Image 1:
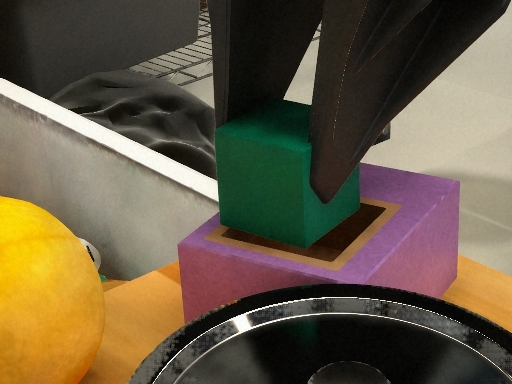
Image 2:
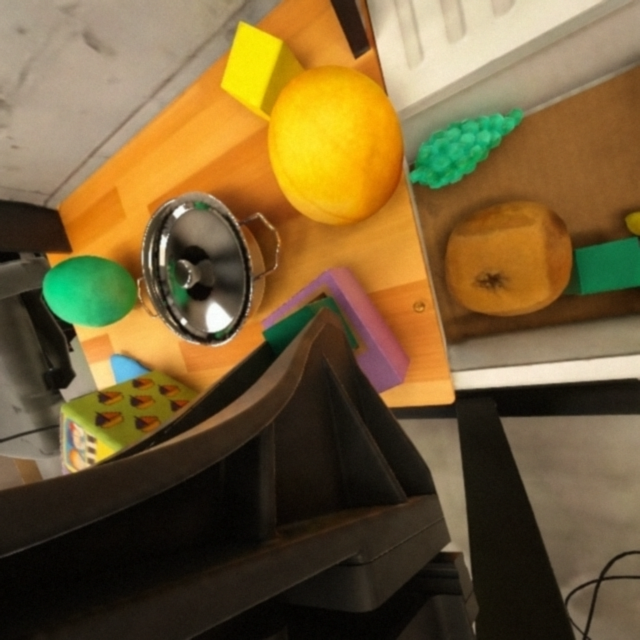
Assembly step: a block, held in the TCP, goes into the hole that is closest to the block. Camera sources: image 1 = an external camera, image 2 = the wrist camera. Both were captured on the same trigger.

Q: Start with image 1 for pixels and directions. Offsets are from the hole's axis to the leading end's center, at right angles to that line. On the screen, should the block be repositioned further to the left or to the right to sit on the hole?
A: It should be repositioned further to the right.
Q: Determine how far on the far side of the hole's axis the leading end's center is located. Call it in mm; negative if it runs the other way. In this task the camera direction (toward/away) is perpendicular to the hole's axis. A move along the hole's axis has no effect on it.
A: 2.3
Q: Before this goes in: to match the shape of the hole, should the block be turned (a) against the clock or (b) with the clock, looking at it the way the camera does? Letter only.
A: a
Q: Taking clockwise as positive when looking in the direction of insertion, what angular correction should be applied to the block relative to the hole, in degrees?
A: -5.1°
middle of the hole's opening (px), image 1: (304, 221)
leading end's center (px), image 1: (290, 217)
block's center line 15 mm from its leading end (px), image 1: (288, 168)
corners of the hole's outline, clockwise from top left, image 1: (219, 236), (281, 186), (387, 208), (331, 262)
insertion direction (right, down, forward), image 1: [0.05, 0.90, 0.43]
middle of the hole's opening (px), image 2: (317, 334)
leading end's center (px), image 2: (323, 331)
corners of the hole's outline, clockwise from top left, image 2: (280, 324), (323, 291), (360, 347), (312, 374)
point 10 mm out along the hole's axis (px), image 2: (309, 339)
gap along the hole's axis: 0.5 mm
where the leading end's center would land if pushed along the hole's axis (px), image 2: (323, 331)
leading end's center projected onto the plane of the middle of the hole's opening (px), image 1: (290, 218)
